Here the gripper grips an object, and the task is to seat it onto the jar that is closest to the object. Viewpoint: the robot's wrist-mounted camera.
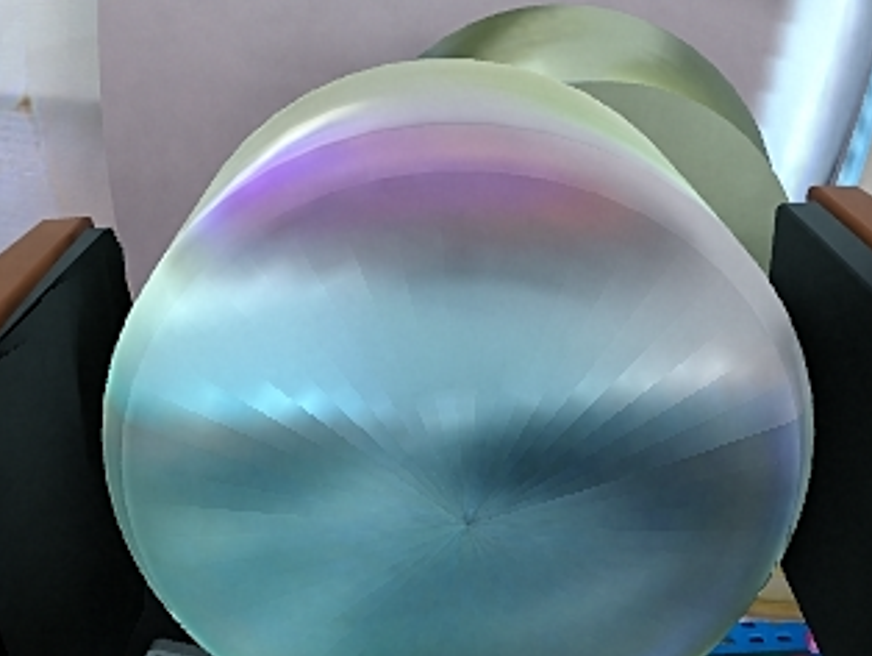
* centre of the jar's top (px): (612, 282)
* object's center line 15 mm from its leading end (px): (458, 455)
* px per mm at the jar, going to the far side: 10.3
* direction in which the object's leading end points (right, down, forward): [-0.02, -0.40, 0.92]
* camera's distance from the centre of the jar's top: 8.4 cm
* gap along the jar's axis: 10.2 mm
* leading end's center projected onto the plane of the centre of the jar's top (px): (452, 320)
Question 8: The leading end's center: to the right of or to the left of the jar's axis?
left
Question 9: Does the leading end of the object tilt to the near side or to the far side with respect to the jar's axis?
near side
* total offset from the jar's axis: 15.4 mm
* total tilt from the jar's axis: 9°
